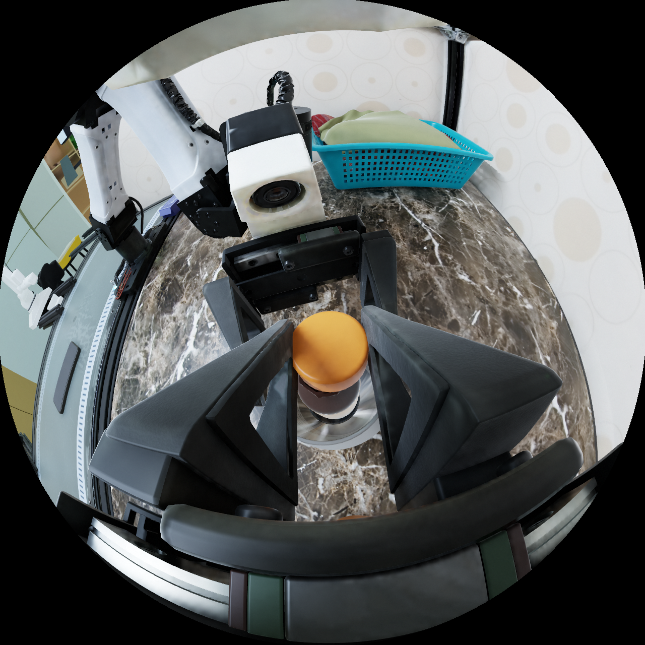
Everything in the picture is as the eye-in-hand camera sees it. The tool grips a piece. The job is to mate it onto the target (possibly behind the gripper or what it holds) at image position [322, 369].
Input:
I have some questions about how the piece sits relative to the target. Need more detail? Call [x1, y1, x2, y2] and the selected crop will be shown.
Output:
[260, 280, 400, 420]
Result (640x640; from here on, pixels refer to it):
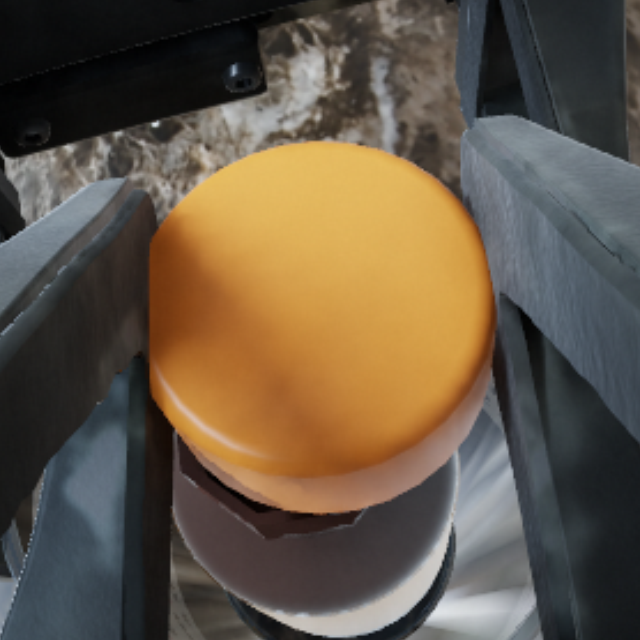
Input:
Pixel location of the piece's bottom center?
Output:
[325, 351]
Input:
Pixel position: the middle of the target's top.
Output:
[284, 410]
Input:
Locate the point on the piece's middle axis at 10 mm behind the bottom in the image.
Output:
[313, 308]
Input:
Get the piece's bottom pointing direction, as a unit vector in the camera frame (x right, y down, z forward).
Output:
[0.14, 0.52, 0.84]
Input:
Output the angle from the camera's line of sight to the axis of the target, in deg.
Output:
17
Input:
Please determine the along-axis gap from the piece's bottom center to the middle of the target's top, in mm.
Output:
16
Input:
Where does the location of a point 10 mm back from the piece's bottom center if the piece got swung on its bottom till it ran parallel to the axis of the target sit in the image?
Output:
[316, 315]
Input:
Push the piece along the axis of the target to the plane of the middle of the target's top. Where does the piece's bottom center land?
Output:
[336, 398]
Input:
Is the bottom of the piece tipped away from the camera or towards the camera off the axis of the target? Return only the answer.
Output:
towards
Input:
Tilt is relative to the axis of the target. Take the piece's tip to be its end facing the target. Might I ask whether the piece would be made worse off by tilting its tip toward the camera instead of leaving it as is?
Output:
Yes
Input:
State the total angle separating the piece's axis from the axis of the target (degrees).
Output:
4
